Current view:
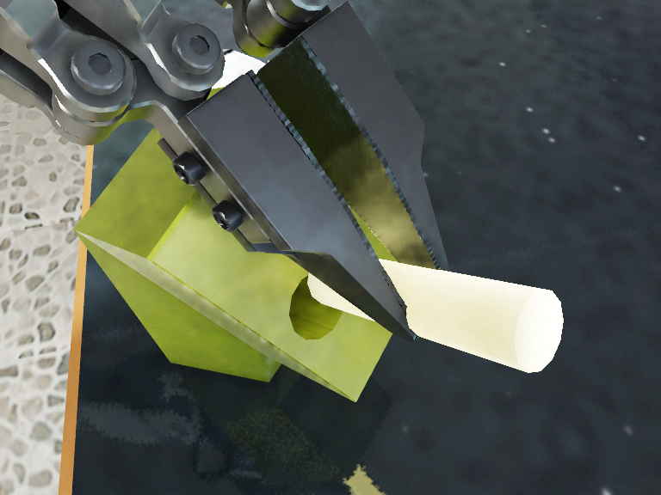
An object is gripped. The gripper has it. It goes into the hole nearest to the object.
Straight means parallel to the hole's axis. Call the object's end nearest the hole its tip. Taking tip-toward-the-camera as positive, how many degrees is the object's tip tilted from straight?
-5.5 degrees
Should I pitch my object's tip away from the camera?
No.
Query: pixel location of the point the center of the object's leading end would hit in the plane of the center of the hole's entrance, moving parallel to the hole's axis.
(312, 272)
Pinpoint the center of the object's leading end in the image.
(330, 277)
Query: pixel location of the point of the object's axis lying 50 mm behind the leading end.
(497, 320)
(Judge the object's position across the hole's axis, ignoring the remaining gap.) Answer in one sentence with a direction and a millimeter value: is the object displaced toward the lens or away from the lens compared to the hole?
It is displaced 5.3 mm toward the lens.
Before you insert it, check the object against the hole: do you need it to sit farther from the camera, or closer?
Farther
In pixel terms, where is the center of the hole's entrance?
(318, 305)
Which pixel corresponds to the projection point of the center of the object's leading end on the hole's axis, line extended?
(335, 311)
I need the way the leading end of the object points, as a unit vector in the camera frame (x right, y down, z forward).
[-0.59, -0.11, 0.80]
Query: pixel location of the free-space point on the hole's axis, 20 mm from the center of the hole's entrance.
(371, 323)
